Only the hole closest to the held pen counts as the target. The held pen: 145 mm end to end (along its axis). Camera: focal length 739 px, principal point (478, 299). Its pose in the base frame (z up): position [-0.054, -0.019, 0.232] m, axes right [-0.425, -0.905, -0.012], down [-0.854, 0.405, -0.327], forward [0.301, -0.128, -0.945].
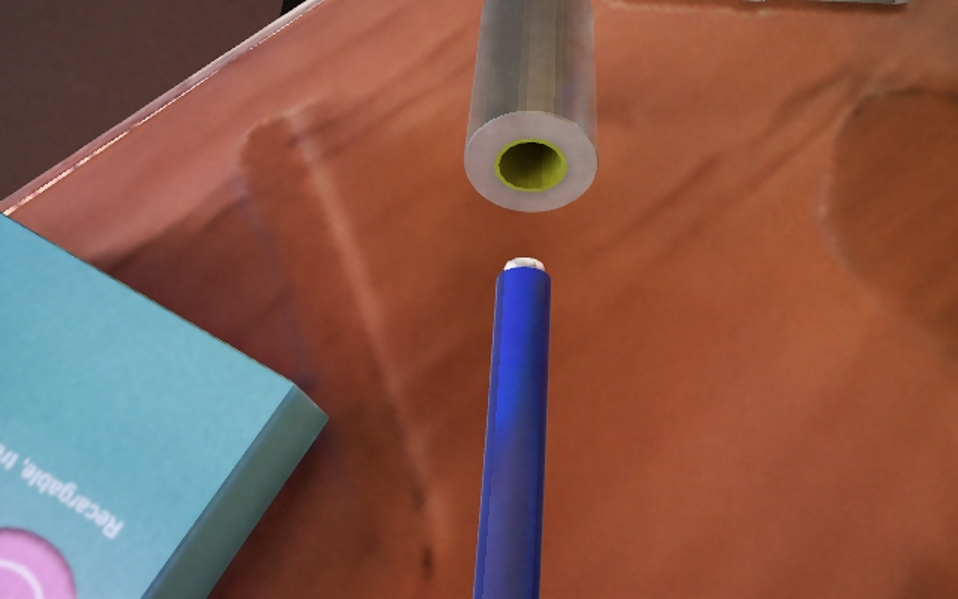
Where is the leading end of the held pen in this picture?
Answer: (524, 267)
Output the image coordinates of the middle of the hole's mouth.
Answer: (530, 166)
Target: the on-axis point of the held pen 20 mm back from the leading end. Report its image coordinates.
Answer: (518, 375)
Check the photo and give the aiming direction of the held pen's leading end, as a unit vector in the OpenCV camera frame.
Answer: [0.08, -0.89, 0.45]
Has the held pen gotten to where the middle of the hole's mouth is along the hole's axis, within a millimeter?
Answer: No
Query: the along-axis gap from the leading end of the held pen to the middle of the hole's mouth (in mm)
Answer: 33.2
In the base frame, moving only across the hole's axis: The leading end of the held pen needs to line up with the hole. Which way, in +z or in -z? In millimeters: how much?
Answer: 7.3 mm -z
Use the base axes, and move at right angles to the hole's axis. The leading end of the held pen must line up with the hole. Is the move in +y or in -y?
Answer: +y
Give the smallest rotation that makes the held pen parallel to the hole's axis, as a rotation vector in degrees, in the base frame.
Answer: [5, 9, 0]
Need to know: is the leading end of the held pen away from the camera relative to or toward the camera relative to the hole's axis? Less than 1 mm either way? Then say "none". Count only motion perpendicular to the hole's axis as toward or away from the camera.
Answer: Toward
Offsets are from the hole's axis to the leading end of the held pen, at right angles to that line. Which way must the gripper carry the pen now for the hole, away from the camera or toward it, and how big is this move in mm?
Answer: Away from the camera, 7.7 mm.
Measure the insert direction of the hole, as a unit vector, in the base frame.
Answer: [0.83, -0.47, -0.30]
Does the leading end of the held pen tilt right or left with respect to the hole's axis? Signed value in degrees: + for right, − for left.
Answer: 1
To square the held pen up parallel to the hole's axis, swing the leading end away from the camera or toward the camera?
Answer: Away
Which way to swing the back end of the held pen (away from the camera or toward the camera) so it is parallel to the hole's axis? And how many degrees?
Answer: 10° toward
